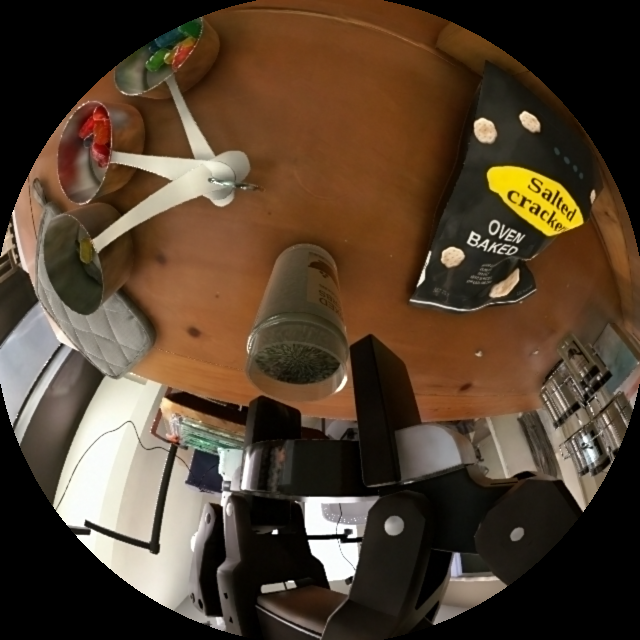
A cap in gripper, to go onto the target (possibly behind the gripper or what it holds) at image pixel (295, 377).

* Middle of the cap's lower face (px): (322, 460)
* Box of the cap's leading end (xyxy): [245, 438, 400, 472]
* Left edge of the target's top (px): (245, 374)
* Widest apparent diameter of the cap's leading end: 155 px
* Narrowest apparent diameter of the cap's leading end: 34 px
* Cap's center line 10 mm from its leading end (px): (321, 493)
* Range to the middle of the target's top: 8.8 cm
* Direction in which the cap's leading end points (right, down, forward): [0.03, -0.67, 0.75]
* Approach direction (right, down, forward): [-0.01, -0.63, 0.78]
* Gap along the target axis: 34.0 mm
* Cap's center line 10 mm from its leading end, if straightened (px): (323, 493)
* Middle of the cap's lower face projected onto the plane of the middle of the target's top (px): (321, 371)
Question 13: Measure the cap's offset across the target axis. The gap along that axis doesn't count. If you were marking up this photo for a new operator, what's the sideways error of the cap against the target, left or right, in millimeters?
Right, 9.8 mm
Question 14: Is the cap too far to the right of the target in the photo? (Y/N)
Y
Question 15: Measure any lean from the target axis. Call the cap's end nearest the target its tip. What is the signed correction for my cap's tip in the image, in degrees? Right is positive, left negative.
-2°
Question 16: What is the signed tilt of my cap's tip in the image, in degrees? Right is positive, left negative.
2°
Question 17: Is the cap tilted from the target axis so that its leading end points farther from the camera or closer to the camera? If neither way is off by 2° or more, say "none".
Closer
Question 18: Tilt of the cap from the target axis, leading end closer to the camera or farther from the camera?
Closer
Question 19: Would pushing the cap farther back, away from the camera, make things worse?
No
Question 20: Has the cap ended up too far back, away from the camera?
No
